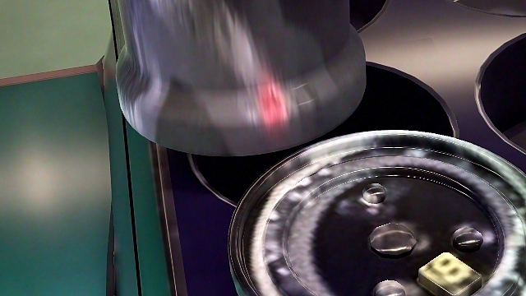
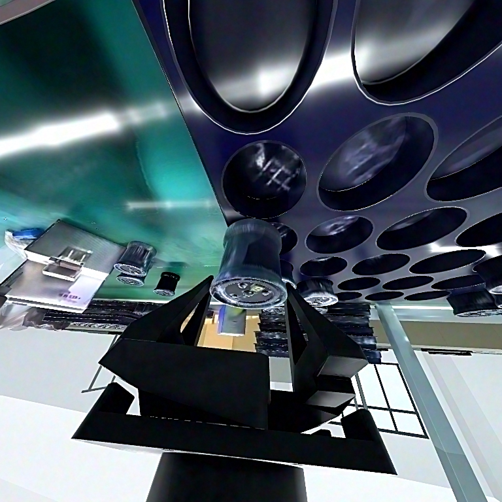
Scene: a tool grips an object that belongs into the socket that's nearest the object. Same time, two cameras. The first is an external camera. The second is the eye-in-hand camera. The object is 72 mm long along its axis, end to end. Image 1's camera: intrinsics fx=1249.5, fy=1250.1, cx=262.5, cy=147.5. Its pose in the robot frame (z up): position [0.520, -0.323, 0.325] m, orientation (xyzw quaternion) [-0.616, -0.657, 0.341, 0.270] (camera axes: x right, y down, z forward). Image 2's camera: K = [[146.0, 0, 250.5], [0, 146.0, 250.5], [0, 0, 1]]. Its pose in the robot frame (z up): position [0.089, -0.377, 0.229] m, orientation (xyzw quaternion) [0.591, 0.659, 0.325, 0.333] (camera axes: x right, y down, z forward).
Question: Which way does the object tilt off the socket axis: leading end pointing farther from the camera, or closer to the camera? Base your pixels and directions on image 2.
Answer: Farther
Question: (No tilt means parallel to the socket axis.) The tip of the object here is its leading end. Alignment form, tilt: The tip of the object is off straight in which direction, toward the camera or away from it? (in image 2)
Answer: The tip is off straight by 5° away from the camera.
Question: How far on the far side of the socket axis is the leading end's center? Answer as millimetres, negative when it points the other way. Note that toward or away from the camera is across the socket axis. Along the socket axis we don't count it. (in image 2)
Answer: -12.4
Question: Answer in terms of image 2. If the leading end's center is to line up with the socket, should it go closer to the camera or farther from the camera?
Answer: Farther
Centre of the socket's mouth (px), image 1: x=321, y=134
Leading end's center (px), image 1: x=243, y=90
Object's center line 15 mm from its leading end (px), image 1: x=238, y=44
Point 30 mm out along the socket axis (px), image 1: x=317, y=46
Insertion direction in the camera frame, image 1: [0.06, 0.78, 0.62]
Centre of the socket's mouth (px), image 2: x=269, y=242
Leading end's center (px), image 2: x=252, y=240
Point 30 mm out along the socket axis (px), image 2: x=269, y=261
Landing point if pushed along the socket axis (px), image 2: x=252, y=235
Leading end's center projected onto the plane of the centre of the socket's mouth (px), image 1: x=245, y=113
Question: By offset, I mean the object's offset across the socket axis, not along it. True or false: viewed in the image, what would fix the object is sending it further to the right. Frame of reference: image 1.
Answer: True
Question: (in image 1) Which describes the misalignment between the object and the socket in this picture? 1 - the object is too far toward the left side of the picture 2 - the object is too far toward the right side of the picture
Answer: 1
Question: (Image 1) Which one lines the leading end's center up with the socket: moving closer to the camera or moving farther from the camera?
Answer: Closer
